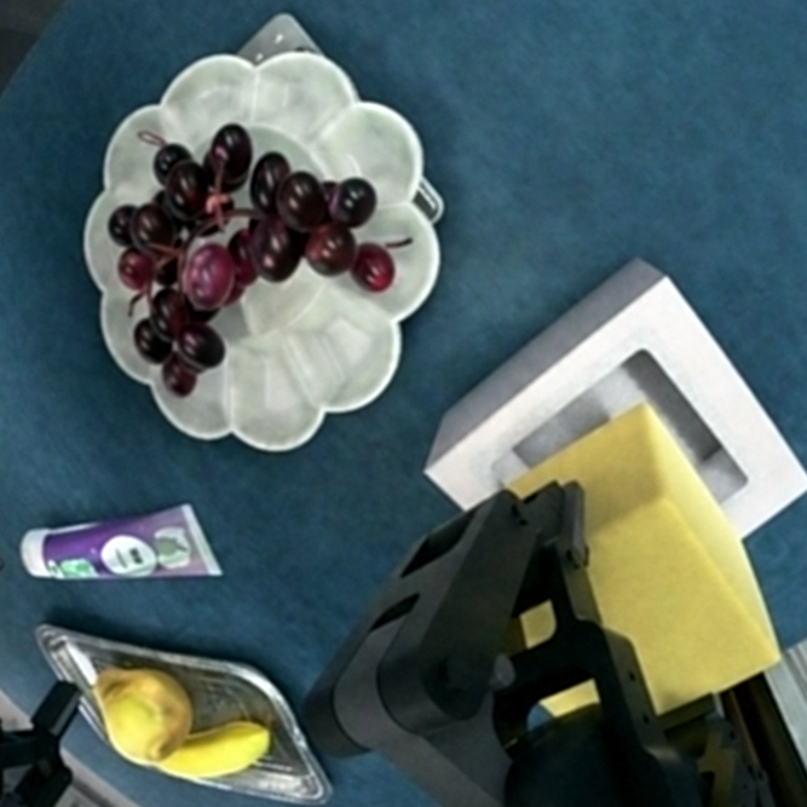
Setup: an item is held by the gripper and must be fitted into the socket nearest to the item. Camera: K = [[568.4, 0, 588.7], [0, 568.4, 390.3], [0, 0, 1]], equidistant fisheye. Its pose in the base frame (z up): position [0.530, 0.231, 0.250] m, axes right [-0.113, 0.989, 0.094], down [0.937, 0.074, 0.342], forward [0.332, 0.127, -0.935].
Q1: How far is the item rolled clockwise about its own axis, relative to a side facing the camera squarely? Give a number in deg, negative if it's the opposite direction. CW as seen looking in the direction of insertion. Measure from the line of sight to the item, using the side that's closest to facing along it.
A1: -33
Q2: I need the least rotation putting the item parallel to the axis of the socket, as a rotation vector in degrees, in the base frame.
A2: [-8, 1, 0]
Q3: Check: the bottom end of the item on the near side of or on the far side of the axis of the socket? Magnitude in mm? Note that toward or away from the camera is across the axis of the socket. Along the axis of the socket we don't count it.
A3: 11 mm to the far side
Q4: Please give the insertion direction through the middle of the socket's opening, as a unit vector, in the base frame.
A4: [0.00, 0.00, -1.00]
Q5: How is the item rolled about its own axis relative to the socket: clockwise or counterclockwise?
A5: Clockwise
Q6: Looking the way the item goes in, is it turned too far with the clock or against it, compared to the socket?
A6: With it
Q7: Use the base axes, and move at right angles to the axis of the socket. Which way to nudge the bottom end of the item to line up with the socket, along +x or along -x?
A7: -x
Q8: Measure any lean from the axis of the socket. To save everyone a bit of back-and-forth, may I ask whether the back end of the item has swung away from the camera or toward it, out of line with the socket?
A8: Toward
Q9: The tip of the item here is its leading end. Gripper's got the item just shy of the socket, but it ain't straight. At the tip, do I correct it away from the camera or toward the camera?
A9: Toward
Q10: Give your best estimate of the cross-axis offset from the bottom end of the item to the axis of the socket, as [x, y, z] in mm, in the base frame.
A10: [-13.0, 3.0, 0.0]
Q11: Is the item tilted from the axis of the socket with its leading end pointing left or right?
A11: Right
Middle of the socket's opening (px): (624, 476)
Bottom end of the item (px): (616, 518)
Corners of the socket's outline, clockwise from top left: (485, 467), (643, 343), (751, 481), (607, 583)
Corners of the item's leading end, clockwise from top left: (487, 494), (644, 397), (739, 537), (592, 615)
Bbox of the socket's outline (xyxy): [485, 343, 751, 583]
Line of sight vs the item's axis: 31°
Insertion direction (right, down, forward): [-0.09, -0.34, 0.93]
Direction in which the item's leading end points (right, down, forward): [0.03, -0.31, 0.95]
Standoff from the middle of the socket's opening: 10 mm
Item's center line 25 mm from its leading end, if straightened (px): (626, 557)
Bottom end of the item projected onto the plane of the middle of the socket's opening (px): (612, 504)
